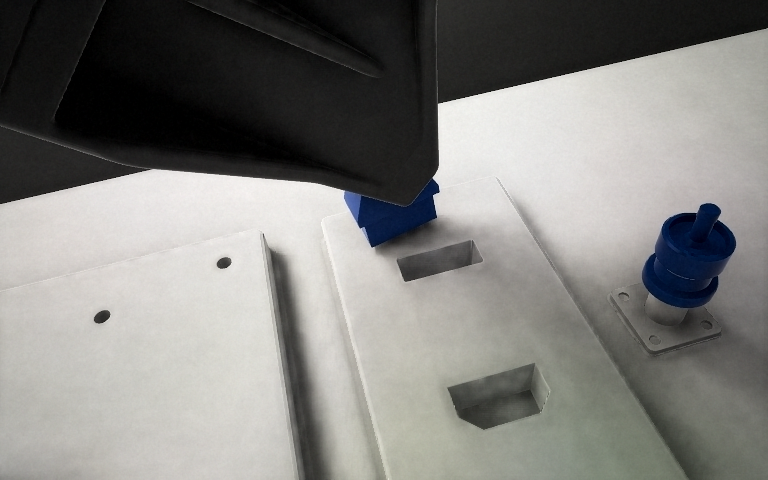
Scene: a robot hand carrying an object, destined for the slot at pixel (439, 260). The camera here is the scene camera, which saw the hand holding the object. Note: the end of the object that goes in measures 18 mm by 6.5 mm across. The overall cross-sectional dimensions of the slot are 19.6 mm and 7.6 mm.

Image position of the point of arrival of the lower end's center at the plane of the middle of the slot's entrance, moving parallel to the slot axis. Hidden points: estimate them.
(400, 231)
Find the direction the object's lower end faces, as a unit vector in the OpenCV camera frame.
[0.20, 0.63, 0.75]
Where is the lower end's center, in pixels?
(399, 224)
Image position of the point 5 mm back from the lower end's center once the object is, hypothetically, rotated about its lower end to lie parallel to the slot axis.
(398, 209)
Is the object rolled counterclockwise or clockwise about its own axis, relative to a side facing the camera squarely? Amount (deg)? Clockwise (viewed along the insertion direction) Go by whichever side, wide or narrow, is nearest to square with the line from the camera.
Counterclockwise, 13°
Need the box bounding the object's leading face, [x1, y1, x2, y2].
[362, 201, 437, 247]
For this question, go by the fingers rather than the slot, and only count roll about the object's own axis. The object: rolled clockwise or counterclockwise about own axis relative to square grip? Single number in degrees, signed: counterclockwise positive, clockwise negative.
0
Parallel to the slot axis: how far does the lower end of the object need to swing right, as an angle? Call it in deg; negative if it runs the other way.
-6
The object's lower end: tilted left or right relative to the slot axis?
Right
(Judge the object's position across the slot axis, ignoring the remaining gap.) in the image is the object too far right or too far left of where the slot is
too far left
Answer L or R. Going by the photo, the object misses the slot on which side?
L
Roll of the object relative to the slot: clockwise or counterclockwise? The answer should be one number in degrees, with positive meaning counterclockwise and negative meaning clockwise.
8
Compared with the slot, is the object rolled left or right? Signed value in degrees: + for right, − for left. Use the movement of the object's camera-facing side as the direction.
8
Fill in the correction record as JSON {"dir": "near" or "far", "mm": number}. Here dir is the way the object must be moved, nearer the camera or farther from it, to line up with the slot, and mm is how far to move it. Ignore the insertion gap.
{"dir": "near", "mm": 11}
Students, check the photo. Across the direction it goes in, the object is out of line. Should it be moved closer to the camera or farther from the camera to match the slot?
Closer
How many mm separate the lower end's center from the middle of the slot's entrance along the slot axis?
3 mm
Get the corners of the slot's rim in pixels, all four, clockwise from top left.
(396, 258), (472, 239), (484, 261), (404, 282)
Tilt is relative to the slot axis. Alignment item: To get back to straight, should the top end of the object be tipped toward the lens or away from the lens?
The top end should be tipped 3° away from the lens.
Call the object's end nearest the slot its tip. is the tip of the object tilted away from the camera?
yes
